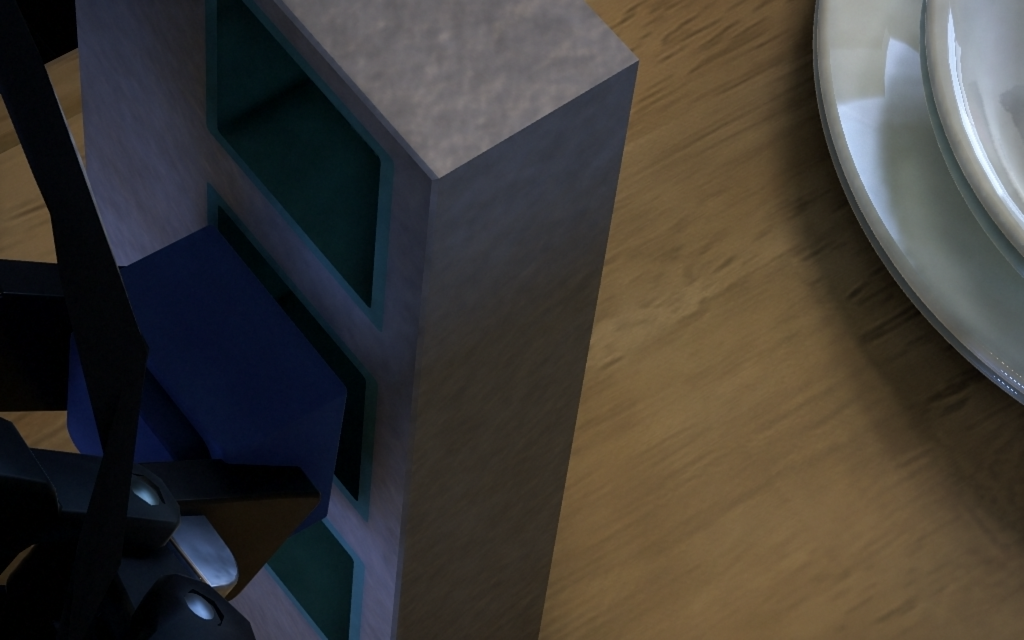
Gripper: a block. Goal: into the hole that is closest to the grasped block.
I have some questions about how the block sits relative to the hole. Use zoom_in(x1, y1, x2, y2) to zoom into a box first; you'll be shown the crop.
zoom_in(0, 10, 630, 640)
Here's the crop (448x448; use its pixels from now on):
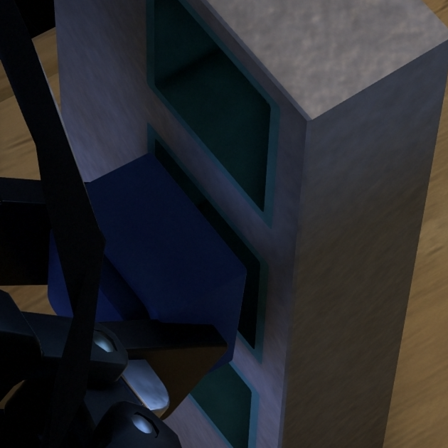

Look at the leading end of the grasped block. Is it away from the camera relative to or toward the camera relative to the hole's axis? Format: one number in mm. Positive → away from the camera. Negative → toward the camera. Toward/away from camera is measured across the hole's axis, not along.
+1.5

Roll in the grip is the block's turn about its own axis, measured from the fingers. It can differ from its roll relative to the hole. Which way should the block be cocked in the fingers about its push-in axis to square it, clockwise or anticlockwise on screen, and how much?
clockwise, 2°

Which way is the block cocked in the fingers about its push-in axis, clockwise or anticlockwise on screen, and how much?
anticlockwise, 2°

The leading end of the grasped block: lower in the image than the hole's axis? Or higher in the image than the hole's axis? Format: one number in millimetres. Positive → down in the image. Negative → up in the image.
+0.6

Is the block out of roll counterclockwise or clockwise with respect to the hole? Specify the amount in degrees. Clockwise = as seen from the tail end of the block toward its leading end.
counterclockwise, 1 degree

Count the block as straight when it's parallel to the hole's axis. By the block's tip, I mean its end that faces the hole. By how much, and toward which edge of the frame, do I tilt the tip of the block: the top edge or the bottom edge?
3° toward the top edge

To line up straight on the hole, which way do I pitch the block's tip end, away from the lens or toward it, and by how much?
Toward the lens, 4°

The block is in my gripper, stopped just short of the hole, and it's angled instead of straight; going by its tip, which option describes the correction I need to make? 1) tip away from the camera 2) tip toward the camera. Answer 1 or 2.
2

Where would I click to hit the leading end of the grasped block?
(192, 256)

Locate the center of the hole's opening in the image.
(205, 245)

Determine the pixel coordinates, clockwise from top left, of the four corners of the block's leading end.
(150, 149), (248, 269), (233, 361), (141, 245)

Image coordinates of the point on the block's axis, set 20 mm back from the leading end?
(103, 304)

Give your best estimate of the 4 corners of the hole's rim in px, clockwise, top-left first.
(154, 137), (260, 262), (254, 350), (155, 230)

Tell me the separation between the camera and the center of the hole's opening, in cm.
45.0 cm

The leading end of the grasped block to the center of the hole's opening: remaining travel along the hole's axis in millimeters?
2.8 mm

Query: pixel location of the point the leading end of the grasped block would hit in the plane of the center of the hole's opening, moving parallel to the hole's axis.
(205, 249)
